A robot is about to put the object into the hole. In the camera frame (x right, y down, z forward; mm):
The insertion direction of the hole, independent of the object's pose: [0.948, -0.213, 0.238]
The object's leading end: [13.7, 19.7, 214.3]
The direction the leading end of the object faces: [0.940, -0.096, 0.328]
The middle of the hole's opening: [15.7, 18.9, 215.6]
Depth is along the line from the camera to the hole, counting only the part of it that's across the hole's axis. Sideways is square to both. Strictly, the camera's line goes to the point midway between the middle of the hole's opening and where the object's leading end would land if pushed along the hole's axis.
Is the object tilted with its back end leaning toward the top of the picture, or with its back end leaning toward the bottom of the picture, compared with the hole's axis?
Up
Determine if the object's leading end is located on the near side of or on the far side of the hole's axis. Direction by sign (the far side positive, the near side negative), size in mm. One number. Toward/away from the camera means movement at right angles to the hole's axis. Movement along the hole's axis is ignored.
-0.8
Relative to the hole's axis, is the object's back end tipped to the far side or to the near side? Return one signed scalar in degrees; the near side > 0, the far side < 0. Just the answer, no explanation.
6
